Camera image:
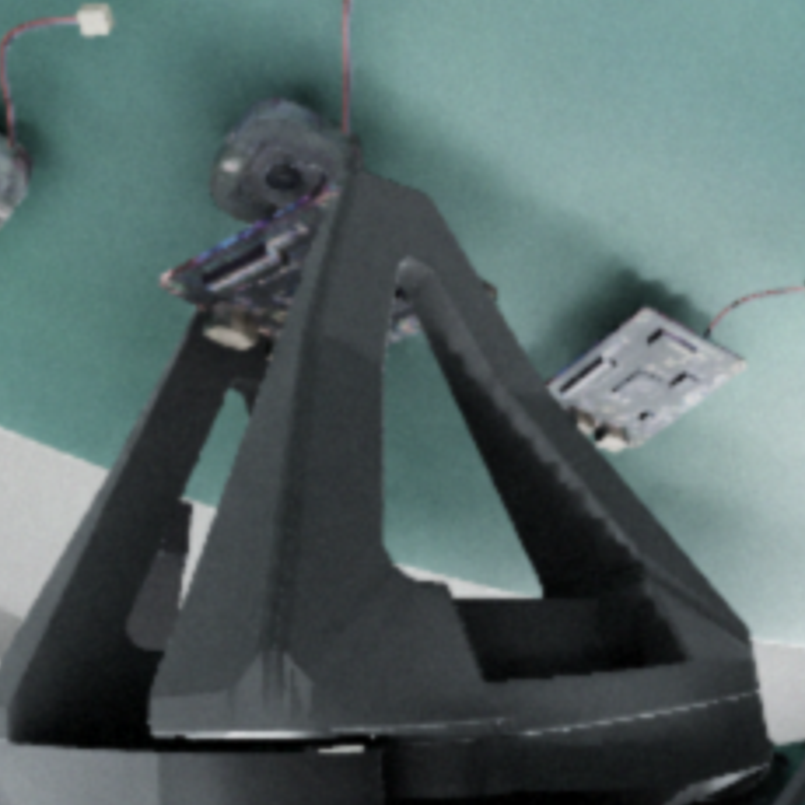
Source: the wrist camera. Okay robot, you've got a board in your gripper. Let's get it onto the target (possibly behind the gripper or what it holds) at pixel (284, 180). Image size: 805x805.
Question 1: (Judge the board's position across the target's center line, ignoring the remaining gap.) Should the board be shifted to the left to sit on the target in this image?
Yes
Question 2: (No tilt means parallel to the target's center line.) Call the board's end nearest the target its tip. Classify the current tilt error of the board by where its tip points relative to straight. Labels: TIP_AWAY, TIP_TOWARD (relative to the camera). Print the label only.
TIP_TOWARD
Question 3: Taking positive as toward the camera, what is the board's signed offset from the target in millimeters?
+2.3 mm
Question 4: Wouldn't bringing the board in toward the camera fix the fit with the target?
No
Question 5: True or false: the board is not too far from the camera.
True
